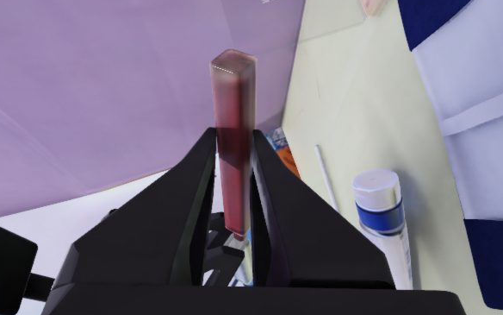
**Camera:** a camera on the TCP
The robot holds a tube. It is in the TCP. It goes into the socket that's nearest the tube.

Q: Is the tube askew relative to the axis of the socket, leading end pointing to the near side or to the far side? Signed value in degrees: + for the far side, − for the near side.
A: -1
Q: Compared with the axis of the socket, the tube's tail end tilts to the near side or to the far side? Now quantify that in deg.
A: 1° to the far side
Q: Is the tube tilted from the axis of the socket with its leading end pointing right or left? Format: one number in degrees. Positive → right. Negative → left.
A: -7
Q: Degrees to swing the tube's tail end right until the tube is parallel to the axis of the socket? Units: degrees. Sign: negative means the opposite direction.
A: -7
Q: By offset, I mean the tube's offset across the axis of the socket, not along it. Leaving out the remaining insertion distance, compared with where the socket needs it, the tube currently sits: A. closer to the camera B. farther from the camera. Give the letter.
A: B
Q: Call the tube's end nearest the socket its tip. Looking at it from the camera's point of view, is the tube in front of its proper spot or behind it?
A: behind
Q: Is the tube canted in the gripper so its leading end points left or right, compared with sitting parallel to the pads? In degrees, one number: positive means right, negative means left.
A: 4
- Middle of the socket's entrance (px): (236, 244)
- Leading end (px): (240, 235)
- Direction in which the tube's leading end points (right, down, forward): [0.00, 0.68, 0.73]
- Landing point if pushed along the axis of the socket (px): (240, 236)
